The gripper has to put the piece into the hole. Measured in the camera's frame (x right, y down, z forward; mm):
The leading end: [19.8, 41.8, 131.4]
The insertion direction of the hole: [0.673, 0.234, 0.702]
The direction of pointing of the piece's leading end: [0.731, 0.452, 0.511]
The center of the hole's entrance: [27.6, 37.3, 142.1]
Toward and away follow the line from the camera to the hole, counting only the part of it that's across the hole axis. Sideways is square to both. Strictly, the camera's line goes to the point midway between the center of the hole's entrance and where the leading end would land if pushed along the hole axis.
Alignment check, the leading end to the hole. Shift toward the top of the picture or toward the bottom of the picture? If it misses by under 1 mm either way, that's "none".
Up
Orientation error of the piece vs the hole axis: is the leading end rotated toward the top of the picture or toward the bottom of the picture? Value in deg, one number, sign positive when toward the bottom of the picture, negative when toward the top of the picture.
15
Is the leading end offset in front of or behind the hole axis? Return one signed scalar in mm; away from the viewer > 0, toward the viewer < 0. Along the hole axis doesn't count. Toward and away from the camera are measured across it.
-0.8
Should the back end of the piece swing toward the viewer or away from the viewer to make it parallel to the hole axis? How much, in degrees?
Toward, 8°
